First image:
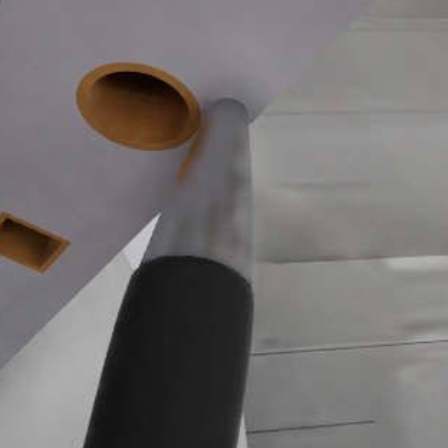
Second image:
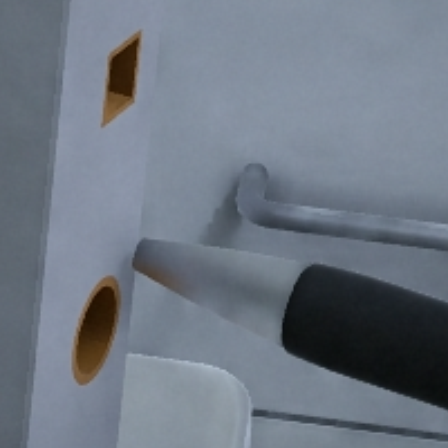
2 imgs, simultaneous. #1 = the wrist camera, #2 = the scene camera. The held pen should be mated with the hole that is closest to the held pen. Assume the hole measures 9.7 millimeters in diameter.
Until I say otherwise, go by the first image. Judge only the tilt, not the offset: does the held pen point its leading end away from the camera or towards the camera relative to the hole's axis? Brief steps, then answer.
Leading end at [229, 110]
20 mm back along its center line: [189, 306]
If it were straight, that would be at [190, 296]
The difference has a component of 10.7 px away from the camera
At about 6.88 px/mm, that's 10.7 / 6.88 = 1.6 mm
Its rear end leans asin(1.6 / 20) = 5° that way, so its leading end points towards the camera
Answer: towards
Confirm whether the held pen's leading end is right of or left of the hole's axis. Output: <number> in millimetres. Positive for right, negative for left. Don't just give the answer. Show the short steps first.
Leading end at [229, 110], hole at [138, 108]
Gap along the axis ≈ 1.4 mm
Pushed straight in, it lands at [231, 99]
Its miss has a component of 87.9 px right
Scale that way ≈ 10.84 px/mm
Offset = 87.9 / 10.84 = 8.1 mm
Answer: +8.1
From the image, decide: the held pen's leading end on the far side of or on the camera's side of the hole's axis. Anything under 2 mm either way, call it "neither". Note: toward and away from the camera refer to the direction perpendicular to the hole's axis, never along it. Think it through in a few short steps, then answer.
The first image: leading end at [229, 110], hole at [138, 108]
The second image: leading end at [138, 253], hole at [96, 330]
Let g be the gap along the axis, d the offset away from the first image's camera, and s the offset to the right in the first image
s ≈ 8.1 mm
In the first image it looks -2.2 mm out along the axis: 0.75 g + 0.66 d - 0.04 s = -2.2
In the second image it looks -9.0 mm across the axis (down is positive): 0.68 d - 0.73 s = -9.0
Solving: g = 1.5 mm, d = -4.5 mm
Answer: camera's side
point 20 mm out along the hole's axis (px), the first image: [85, 286]
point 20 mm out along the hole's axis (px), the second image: [271, 380]
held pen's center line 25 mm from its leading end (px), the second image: [358, 326]
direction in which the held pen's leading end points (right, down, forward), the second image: [-0.90, -0.30, 0.31]
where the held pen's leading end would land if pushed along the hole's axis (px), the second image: [126, 250]
